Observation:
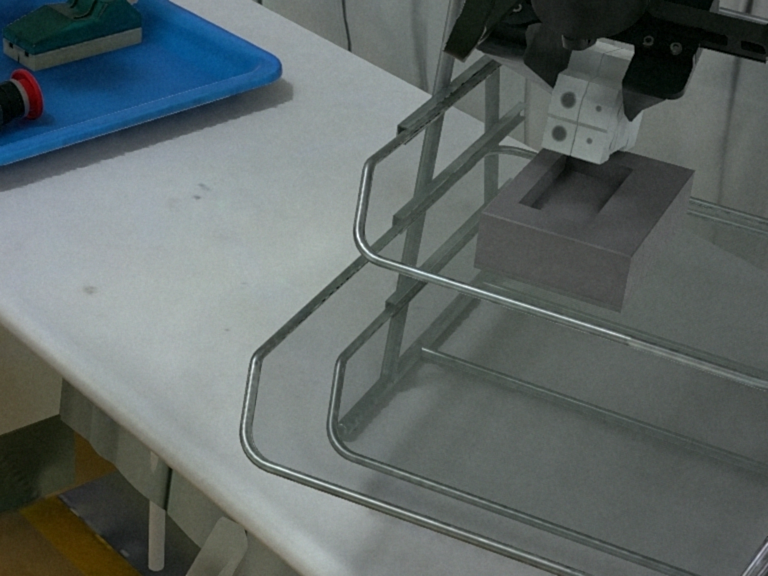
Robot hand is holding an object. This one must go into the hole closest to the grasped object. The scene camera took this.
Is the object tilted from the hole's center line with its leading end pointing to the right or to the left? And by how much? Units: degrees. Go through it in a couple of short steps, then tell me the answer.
Leading end at x=588, y=146
50 mm back along its center line: x=610, y=52
If it were straight, that would be at x=604, y=57
The difference has a component of 6.0 px to the right
At about 2.0 px/mm, that's 6.0 / 2.0 = 3.0 mm
Its back end leans asin(3.0 / 50) = 3° that way, so its leading end points to the left
Final answer: left, 3 degrees
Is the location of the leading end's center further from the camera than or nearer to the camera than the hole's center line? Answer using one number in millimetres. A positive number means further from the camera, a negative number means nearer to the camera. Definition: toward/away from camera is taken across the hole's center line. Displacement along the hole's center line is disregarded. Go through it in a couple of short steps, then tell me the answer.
Leading end at x=588, y=146, hole at x=577, y=185
Gap along the axis ≈ 10.8 mm
Pushed straight in, it lands at x=585, y=165
Its miss has a component of 21.2 px further from the camera
Scale that way ≈ 0.87 px/mm
Offset = 21.2 / 0.87 = 24.4 mm
Final answer: 24.4
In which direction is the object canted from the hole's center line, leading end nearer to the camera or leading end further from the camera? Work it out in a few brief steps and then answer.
If it were straight, the object would be seen about 65° from end-on
It's seen about 78° from end-on
Its back end leans 78 - 65 = 13° further from the camera, so its leading end points nearer to the camera
Final answer: nearer
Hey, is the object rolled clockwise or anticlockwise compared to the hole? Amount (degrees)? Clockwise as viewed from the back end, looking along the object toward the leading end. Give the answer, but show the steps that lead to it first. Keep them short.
Across its leading end, its midline runs from x=559, y=138 to x=618, y=155
Matched to the hole, that would run from x=559, y=138 to x=618, y=155
So it's rolled about 0°
Final answer: 0 degrees
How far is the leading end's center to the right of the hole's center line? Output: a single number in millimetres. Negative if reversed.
2.4
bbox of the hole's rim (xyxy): [516, 148, 635, 225]
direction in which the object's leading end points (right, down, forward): [-0.18, 0.93, 0.32]
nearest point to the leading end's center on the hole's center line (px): x=580, y=166
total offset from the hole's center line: 24.6 mm
